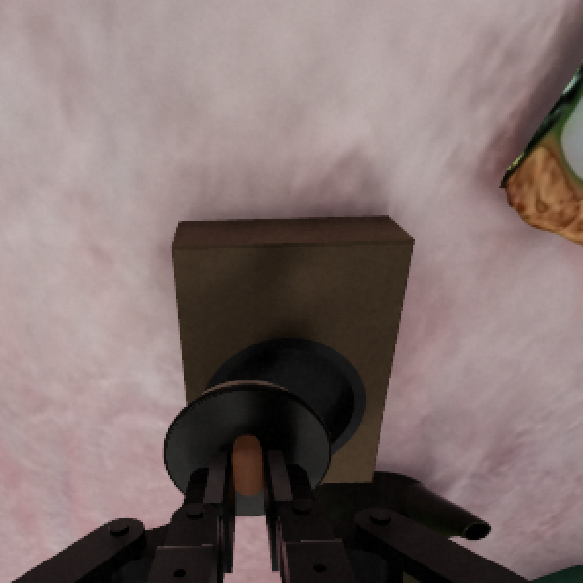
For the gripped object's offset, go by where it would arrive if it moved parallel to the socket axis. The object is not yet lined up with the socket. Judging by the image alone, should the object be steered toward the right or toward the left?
Toward the right
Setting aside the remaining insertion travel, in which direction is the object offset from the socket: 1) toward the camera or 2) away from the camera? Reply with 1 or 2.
1
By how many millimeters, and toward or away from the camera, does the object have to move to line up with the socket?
9 mm away from the camera.
